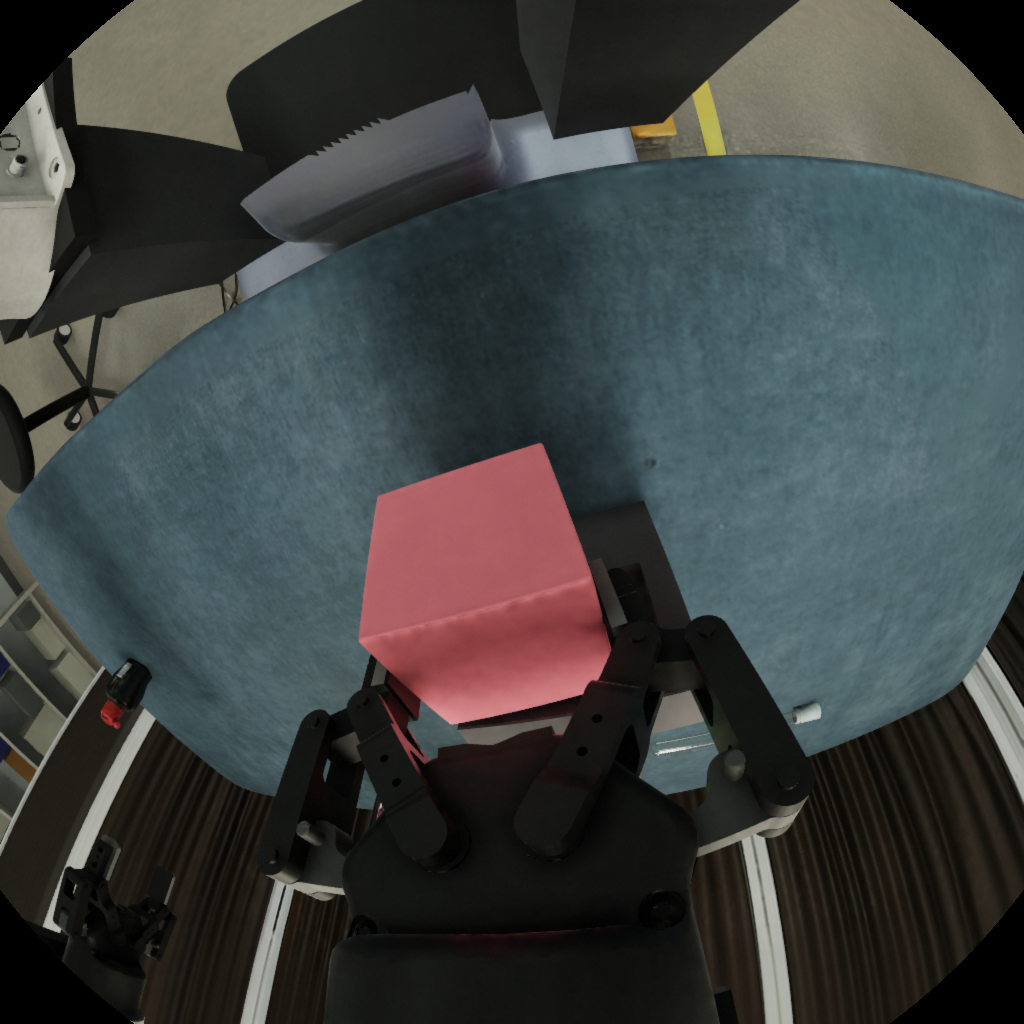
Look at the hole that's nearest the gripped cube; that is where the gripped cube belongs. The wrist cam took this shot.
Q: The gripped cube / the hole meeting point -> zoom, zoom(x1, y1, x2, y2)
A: zoom(340, 440, 750, 850)
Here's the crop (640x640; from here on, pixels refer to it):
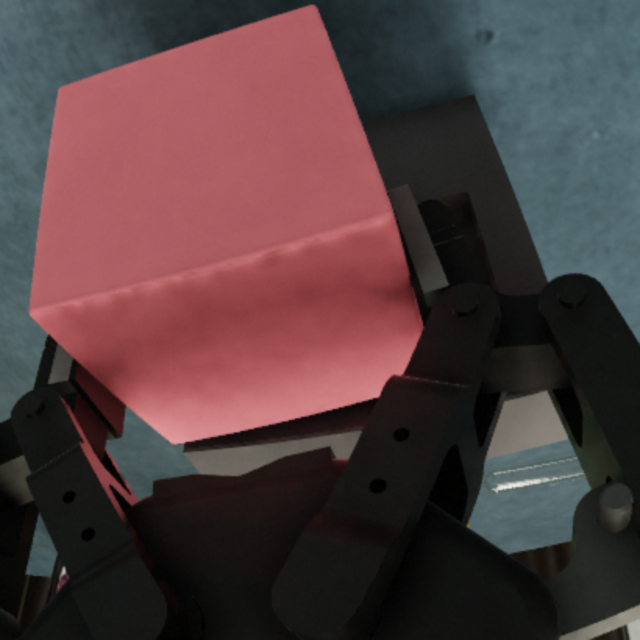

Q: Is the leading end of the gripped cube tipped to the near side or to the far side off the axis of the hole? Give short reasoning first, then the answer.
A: If it were straight, the gripped cube would be seen about 45° from end-on
It's seen about 34° from end-on
Its back end leans 45 - 34 = 11° to the near side, so its leading end points to the far side
Answer: far side

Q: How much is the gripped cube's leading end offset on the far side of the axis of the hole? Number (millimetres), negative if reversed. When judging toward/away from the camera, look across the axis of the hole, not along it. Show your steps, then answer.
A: Leading end at (281, 309), hole at (372, 289)
Gap along the axis ≈ 9.4 mm
Pushed straight in, it lands at (290, 330)
Its miss has a component of 8.6 px to the near side
Scale that way ≈ 2.45 px/mm
Offset = 8.6 / 2.45 = 3.5 mm
Answer: -3.5

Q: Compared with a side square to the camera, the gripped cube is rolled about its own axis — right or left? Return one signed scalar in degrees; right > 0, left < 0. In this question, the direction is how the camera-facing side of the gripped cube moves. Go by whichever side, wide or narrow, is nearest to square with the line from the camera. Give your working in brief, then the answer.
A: Across its leading end, its midline runs from (166, 338) to (401, 275)
Square to the camera, that would run from (172, 366) to (388, 250)
So it's rolled about 16° left
Answer: -16

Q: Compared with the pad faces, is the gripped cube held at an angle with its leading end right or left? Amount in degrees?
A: left, 1°

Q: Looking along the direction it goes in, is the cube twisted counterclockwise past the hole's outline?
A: Yes.

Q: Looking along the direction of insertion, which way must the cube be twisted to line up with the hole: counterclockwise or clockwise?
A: clockwise
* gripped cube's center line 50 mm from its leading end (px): (223, 201)
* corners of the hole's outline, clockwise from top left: (263, 236), (468, 189), (516, 355), (252, 405)
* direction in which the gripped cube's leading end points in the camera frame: [0.28, 0.71, 0.65]
